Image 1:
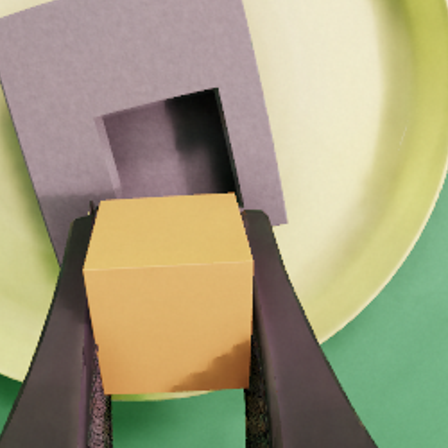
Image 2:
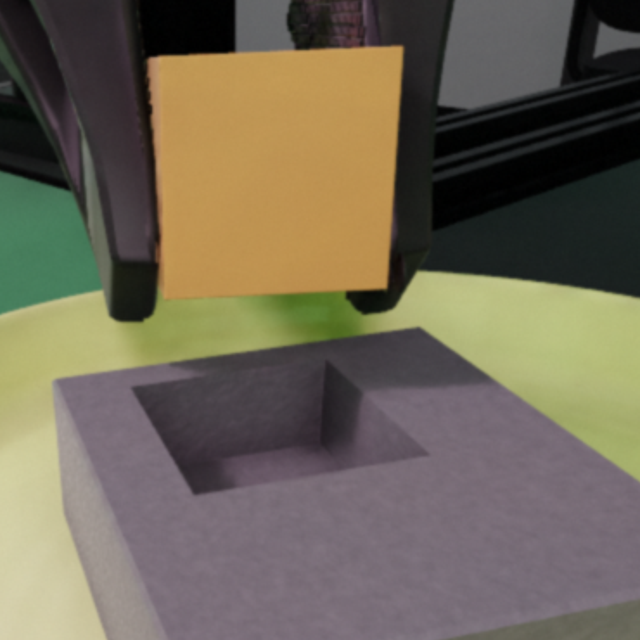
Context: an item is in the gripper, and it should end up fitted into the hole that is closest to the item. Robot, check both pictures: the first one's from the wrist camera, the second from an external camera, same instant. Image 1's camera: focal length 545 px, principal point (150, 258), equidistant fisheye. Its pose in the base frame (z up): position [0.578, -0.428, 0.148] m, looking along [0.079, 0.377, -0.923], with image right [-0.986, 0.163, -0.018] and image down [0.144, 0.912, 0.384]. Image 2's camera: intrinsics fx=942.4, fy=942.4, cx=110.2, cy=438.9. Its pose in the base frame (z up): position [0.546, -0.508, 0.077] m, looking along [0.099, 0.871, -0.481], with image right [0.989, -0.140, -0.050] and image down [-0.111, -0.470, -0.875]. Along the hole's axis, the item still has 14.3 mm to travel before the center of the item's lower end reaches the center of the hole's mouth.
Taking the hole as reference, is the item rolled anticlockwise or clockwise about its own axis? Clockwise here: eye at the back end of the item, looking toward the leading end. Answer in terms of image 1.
Clockwise
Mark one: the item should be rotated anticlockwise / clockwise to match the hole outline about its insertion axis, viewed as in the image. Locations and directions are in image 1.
anticlockwise
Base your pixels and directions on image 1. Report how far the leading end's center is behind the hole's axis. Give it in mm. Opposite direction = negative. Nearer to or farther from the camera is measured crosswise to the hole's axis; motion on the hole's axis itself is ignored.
18.7
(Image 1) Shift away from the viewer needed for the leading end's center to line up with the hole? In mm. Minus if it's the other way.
-18.7
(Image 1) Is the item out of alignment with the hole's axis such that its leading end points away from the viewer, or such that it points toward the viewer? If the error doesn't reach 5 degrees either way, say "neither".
Toward
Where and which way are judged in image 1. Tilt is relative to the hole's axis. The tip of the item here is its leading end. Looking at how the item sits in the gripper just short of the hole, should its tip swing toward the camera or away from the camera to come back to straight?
Its tip should swing 7.4° away from the camera.
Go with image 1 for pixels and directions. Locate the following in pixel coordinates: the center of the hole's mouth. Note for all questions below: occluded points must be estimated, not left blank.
(170, 163)
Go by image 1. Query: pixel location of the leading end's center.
(171, 255)
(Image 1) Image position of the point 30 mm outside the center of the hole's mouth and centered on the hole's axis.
(173, 197)
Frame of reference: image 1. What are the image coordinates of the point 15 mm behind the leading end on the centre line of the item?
(171, 291)
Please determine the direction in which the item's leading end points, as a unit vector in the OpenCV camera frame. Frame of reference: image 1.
[0.02, -0.50, 0.87]
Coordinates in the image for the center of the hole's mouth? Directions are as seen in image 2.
(267, 418)
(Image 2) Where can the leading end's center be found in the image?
(254, 272)
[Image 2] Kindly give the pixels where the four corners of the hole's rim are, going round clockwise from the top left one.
(130, 386), (325, 358), (431, 455), (194, 495)
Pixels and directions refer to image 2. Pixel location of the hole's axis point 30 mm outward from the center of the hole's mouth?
(275, 197)
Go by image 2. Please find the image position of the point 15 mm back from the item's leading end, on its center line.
(256, 166)
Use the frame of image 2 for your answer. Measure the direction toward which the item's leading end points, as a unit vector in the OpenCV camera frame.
[0.04, 0.93, 0.36]
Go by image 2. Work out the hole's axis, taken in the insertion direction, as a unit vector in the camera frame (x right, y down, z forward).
[0.05, 0.88, 0.48]
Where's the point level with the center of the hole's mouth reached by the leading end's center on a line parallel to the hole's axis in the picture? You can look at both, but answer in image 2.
(252, 361)
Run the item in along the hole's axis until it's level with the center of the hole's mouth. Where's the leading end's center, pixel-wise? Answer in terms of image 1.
(170, 234)
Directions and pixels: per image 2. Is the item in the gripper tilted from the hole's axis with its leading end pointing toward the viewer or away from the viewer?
Toward
